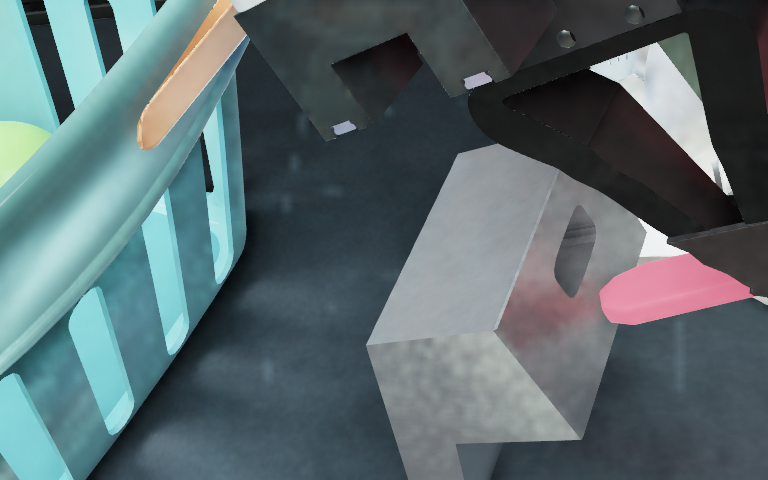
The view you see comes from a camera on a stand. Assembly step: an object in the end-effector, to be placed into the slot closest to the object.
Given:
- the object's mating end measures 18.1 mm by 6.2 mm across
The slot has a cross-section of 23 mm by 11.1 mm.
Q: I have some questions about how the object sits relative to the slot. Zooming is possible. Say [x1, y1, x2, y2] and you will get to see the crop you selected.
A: [408, 120, 768, 480]
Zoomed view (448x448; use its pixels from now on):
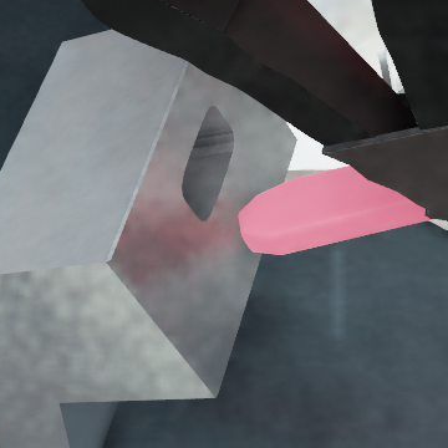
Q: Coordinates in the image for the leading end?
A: [247, 223]
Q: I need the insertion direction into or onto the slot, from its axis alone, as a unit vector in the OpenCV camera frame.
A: [-0.74, 0.15, 0.65]
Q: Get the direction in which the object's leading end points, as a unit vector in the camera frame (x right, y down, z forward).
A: [-0.70, 0.19, 0.69]
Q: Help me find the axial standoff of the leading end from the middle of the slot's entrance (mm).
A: 2
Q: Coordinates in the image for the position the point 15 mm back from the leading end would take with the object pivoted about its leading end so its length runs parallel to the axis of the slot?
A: [320, 213]
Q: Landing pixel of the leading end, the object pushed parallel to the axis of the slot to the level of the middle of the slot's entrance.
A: [240, 223]
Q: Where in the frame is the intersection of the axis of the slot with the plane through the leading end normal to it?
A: [216, 161]
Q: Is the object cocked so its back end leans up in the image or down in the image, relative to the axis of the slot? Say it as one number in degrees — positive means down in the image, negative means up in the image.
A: -3
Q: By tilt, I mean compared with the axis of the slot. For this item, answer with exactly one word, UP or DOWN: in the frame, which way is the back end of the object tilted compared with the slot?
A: UP
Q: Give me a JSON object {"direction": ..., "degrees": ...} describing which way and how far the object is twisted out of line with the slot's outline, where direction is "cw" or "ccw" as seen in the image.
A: {"direction": "cw", "degrees": 9}
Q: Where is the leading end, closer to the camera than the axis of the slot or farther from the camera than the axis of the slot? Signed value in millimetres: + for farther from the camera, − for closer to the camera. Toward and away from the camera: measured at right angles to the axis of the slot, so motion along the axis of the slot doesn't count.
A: 8
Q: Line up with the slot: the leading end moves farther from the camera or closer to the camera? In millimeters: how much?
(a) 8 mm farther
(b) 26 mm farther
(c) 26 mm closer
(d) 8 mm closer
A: d
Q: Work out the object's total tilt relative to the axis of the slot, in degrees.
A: 4
